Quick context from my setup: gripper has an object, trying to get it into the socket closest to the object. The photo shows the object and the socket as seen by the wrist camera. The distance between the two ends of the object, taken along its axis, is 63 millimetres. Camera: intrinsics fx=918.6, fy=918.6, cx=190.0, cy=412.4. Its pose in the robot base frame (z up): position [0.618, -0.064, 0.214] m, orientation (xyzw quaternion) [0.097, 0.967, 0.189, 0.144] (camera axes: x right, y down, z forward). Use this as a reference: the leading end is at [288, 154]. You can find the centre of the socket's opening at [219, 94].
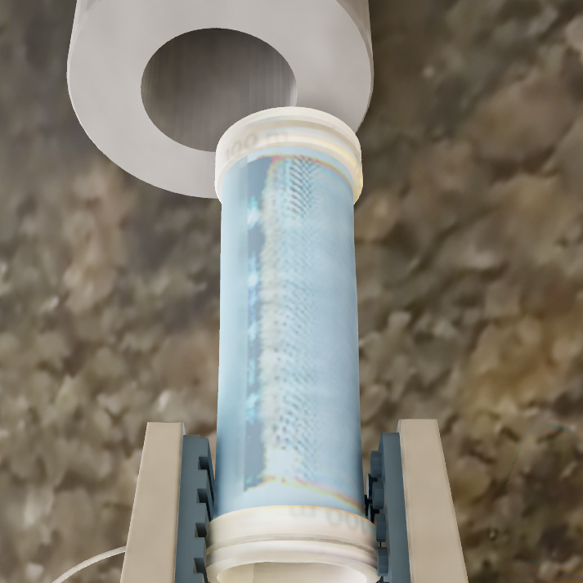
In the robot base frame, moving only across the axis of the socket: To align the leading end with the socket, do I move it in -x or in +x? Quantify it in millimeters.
+x, 9.6 mm

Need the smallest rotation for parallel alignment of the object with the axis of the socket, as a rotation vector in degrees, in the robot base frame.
[6, -1, 1]

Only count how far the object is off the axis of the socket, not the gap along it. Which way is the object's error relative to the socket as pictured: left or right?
Right

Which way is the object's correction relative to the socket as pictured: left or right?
Left

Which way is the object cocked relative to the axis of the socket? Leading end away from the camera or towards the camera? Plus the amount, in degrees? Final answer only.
towards, 6 degrees

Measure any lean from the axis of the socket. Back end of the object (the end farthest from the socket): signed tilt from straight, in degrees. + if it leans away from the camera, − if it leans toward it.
6°

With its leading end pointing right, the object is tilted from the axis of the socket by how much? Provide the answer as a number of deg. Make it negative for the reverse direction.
0

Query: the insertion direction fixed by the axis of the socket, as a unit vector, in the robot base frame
[0.00, -0.61, -0.79]
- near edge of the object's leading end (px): [291, 102]
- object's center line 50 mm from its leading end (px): [290, 490]
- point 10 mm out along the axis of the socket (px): [217, 142]
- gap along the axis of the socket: 12.2 mm
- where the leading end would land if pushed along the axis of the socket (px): [287, 93]
